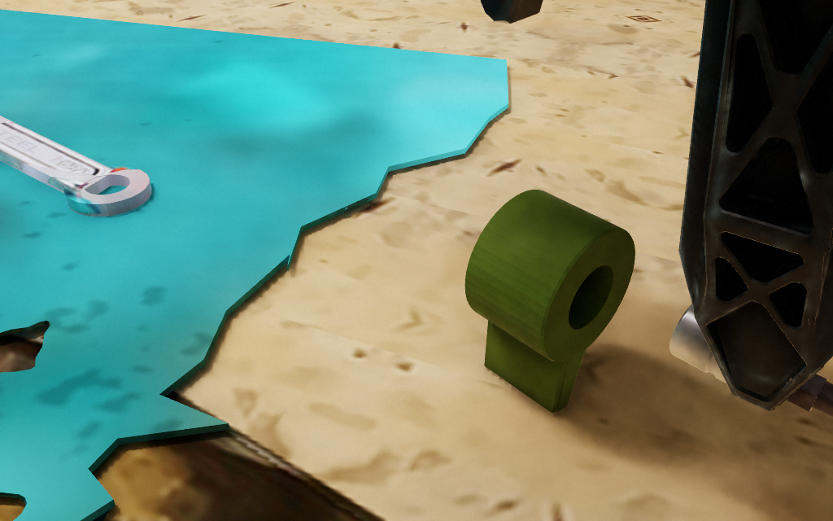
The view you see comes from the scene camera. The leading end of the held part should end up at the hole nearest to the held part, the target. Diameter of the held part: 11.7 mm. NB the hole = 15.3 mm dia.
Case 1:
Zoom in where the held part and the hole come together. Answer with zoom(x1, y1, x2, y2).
zoom(403, 50, 833, 480)
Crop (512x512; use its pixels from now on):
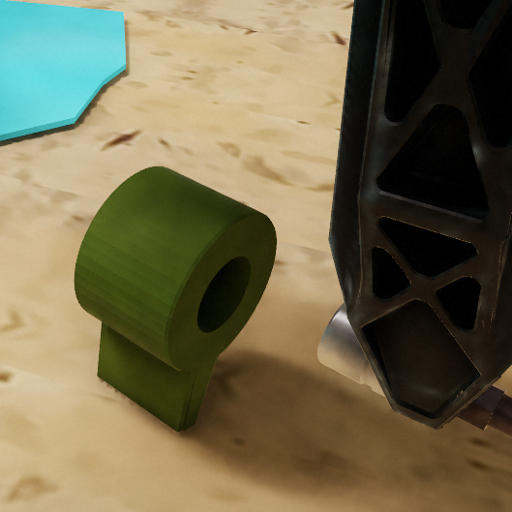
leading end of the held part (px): (334, 328)
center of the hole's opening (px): (224, 294)
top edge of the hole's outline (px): (246, 257)
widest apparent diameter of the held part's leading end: 73 px
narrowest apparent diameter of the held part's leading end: 17 px
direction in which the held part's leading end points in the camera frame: [-0.73, -0.42, 0.54]
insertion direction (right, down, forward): [-0.68, -0.43, 0.60]
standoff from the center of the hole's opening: 20.8 mm
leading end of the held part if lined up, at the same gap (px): (327, 352)
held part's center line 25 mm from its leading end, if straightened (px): (488, 411)

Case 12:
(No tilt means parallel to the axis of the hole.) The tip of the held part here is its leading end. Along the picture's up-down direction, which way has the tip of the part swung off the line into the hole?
Downward

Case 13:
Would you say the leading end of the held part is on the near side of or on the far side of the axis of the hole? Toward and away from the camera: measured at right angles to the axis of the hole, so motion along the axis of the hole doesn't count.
near side

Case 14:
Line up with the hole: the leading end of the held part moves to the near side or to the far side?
far side

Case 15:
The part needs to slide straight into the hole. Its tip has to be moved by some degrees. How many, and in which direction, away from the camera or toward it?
4 degrees, away from the camera.
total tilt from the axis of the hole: 5°
